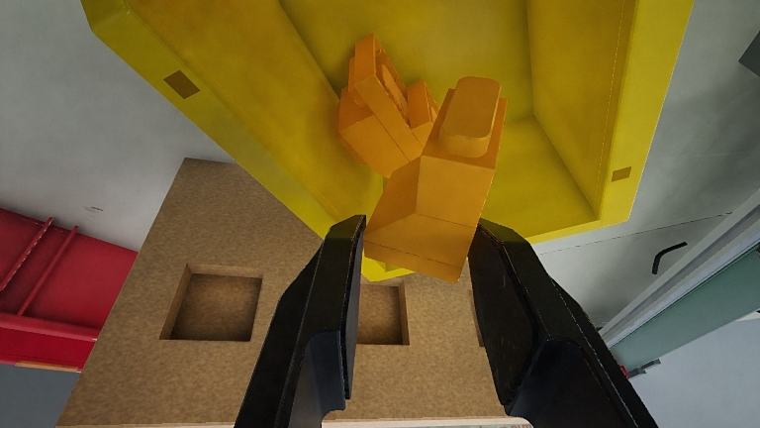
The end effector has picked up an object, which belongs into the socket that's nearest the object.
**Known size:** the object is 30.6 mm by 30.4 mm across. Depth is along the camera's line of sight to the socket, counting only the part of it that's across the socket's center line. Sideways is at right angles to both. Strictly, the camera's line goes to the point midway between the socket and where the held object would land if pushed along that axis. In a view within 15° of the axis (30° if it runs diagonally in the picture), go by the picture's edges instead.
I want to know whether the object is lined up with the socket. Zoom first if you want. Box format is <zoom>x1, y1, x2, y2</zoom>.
<zoom>240, 70, 590, 420</zoom>
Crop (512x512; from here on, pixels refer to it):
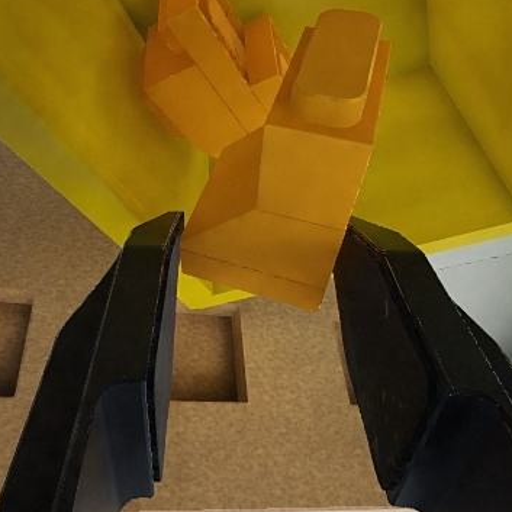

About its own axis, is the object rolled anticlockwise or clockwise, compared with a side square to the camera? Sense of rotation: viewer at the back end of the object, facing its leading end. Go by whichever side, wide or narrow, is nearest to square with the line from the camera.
clockwise

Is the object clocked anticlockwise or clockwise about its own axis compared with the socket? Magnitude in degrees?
22 degrees clockwise

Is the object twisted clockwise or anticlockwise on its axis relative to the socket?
clockwise

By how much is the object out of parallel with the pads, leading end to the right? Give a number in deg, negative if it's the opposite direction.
+1

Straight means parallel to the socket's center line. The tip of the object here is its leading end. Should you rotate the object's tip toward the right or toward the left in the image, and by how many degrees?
Toward the left, 14°

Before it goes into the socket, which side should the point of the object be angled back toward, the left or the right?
It should be angled back toward the left.

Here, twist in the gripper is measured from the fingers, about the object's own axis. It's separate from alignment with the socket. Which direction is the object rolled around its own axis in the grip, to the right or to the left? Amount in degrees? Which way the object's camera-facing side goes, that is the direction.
18 degrees left
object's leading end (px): (265, 239)
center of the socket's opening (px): (193, 347)
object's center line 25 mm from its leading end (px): (275, 161)
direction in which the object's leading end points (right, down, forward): [0.02, 0.65, 0.76]
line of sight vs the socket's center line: 24 degrees
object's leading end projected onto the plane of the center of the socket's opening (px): (201, 349)
